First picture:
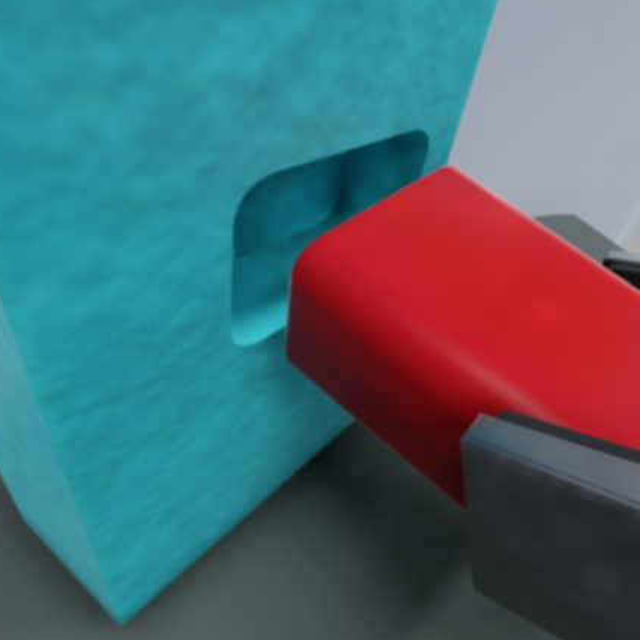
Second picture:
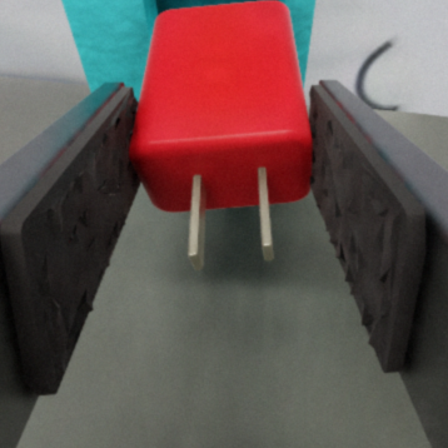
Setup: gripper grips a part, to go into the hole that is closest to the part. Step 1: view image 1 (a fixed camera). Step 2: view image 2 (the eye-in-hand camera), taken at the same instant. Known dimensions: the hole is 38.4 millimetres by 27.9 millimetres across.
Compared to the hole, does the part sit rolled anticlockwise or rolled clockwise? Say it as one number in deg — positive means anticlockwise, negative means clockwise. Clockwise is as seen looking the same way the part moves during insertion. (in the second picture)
+6.6

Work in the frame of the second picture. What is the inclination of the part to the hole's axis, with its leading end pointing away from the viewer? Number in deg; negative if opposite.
-3.6

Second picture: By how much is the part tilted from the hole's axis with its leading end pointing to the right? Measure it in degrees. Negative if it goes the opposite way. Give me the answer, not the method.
-0.8

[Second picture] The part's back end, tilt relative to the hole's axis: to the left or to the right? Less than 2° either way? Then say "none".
none

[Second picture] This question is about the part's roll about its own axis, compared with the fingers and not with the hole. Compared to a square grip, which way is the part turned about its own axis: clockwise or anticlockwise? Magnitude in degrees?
7.0° anticlockwise

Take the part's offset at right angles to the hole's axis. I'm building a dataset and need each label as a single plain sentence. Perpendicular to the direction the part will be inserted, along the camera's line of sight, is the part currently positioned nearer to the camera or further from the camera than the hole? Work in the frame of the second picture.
It is positioned further from the camera.

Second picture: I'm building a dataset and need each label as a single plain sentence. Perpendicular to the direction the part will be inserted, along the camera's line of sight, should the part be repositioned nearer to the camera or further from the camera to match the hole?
It should be repositioned nearer to the camera.
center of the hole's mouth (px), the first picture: [340, 233]
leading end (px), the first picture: [369, 256]
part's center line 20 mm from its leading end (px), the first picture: [470, 332]
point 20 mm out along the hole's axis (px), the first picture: [446, 305]
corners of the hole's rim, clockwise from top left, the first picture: [233, 184], [435, 123], [397, 259], [230, 358]
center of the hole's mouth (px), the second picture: [215, 23]
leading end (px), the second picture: [226, 40]
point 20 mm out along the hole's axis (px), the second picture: [213, 66]
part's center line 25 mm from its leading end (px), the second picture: [226, 104]
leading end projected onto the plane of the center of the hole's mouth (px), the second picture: [226, 33]
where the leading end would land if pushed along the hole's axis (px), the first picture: [350, 243]

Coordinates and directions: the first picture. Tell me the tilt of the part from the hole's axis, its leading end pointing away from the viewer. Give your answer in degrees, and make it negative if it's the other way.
-2.8

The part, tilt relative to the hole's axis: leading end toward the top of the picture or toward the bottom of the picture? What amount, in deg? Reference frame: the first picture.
2.4° up

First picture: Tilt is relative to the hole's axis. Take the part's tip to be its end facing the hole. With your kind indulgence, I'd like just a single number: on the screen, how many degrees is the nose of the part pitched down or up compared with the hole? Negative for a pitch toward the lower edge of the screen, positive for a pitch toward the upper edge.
+2.4°
